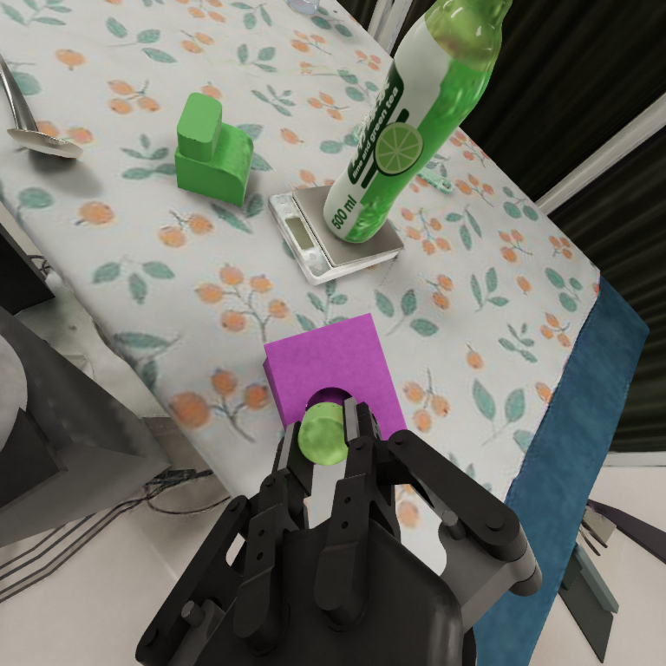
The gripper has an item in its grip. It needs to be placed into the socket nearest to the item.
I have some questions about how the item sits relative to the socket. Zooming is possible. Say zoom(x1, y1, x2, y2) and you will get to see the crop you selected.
zoom(270, 360, 400, 490)
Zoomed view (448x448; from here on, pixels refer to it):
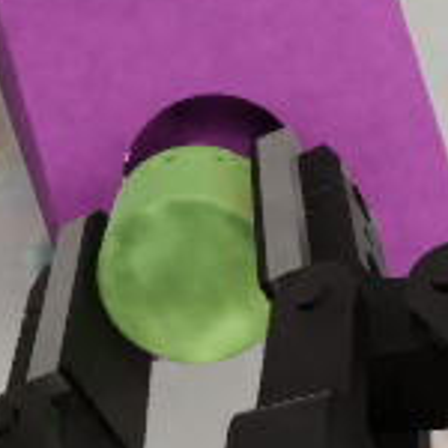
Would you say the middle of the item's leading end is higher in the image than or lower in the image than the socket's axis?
Lower
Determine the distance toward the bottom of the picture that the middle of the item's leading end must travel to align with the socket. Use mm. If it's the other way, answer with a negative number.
-4
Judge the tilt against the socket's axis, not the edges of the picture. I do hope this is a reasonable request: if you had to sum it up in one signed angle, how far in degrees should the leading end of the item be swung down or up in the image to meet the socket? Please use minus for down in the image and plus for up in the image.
-18°
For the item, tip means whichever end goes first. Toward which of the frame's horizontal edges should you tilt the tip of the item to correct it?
Toward the bottom edge
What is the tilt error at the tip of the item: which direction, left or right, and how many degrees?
Right, 5°
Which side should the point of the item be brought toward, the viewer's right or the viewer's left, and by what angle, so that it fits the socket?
The viewer's left, 5°
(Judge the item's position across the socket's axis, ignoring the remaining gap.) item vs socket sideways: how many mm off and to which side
2 mm, left
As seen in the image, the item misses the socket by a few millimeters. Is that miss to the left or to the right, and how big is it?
To the left, 2 mm
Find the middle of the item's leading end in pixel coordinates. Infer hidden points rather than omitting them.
(200, 227)
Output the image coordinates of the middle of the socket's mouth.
(214, 188)
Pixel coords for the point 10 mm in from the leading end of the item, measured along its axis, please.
(194, 259)
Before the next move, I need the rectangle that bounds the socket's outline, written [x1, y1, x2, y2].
[120, 93, 308, 284]
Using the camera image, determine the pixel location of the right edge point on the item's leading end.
(290, 231)
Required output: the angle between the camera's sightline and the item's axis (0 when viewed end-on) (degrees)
30
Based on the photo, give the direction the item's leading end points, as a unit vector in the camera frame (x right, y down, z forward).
[0.08, -0.23, 0.97]
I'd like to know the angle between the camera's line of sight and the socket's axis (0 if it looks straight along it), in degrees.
10
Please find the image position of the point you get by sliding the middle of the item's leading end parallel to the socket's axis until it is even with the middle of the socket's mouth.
(201, 212)
